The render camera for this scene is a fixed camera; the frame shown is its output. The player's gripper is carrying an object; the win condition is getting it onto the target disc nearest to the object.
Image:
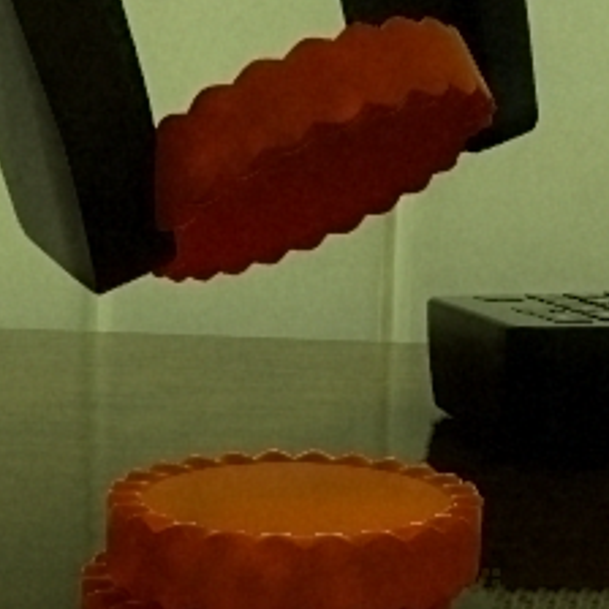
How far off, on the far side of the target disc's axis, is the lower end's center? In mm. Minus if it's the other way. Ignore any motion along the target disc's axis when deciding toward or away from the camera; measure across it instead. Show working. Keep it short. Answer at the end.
Lower end at (327, 195), target disc at (297, 487)
Gap along the axis ≈ 25.0 mm
Pushed straight on, it lands at (318, 487)
Its miss has a component of 0.5 px away from the camera
Scale that way ≈ 2.76 px/mm
Offset = 0.5 / 2.76 = 0.2 mm
So: 0.2
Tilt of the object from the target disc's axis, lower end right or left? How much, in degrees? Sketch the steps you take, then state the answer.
Lower end at (327, 195)
10 mm back along its center line: (275, 91)
If it were straight, that would be at (330, 73)
The difference has a component of 54.8 px left
At about 12.12 px/mm, that's 54.8 / 12.12 = 4.5 mm
Its tail end leans asin(4.5 / 10) = 27° that way, so its lower end points right
So: right, 27 degrees
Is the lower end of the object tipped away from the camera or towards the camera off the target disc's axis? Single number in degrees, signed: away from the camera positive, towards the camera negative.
-18
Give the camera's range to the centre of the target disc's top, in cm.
10.9 cm
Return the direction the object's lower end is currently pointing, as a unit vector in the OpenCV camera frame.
[0.44, 0.89, -0.09]
